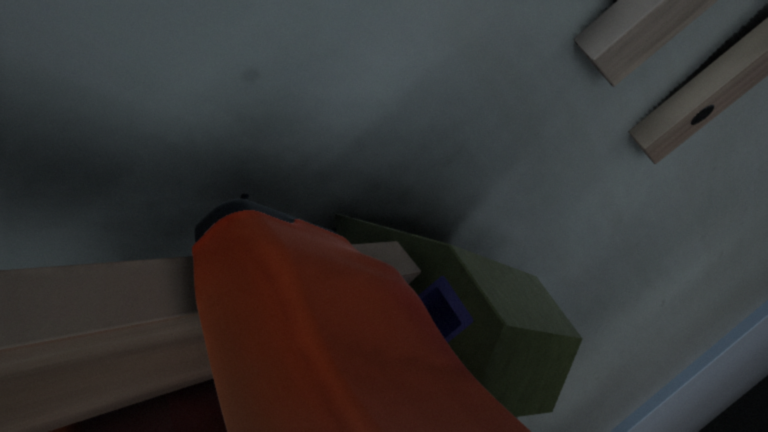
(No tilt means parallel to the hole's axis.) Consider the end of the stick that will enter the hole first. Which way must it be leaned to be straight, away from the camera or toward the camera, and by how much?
Toward the camera, 7°
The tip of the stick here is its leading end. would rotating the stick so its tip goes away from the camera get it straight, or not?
no
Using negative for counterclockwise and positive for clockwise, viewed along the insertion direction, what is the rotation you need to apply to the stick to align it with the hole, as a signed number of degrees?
+2°
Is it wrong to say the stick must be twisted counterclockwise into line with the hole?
Yes
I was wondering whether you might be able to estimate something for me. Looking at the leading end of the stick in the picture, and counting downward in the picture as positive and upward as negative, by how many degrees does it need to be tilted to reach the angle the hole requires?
+10°
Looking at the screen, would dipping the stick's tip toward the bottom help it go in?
Yes
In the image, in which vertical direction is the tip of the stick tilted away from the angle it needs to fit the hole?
Up
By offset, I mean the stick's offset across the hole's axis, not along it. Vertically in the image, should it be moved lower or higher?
Lower
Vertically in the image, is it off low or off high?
High
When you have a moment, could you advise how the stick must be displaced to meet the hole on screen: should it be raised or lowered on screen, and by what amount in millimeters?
Lowered, 7.7 mm
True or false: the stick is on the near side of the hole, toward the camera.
False
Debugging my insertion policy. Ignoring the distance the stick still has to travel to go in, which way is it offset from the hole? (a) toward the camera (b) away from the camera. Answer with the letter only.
b
